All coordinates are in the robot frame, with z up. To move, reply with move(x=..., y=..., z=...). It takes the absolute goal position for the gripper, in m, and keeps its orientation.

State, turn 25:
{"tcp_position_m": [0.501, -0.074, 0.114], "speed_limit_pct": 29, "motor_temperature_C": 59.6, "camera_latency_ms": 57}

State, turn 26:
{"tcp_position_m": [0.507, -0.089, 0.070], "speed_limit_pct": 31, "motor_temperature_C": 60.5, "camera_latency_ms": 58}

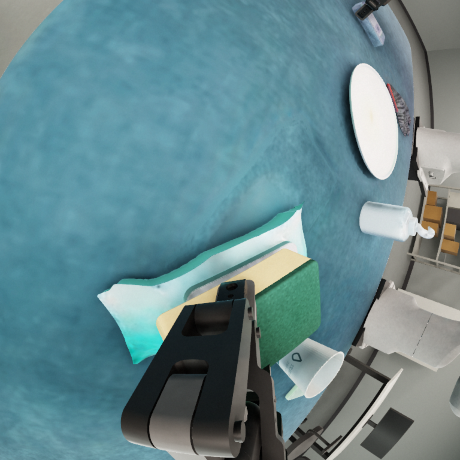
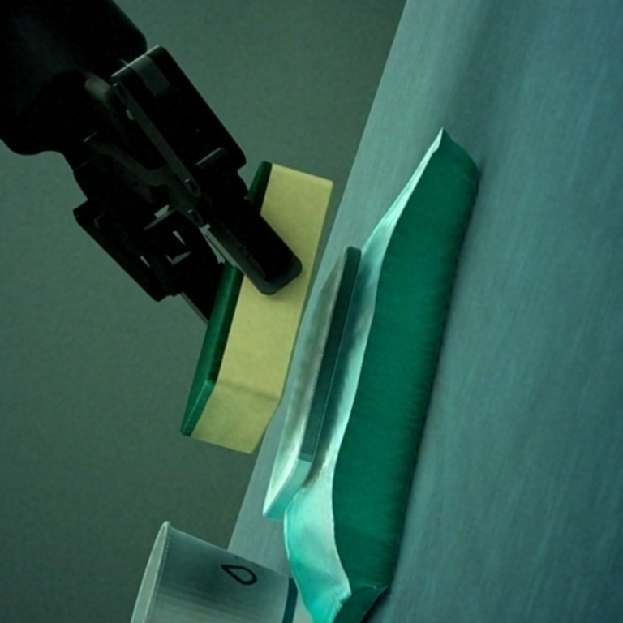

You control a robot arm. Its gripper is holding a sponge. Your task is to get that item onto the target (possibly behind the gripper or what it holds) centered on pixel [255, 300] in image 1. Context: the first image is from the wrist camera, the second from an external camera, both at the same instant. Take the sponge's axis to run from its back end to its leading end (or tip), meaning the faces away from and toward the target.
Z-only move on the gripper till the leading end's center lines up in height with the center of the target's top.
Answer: move(x=0.507, y=-0.089, z=0.059)
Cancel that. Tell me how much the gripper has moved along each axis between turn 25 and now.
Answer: [0.006, -0.015, -0.044]
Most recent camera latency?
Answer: 58 ms
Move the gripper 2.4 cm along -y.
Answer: move(x=0.507, y=-0.113, z=0.070)
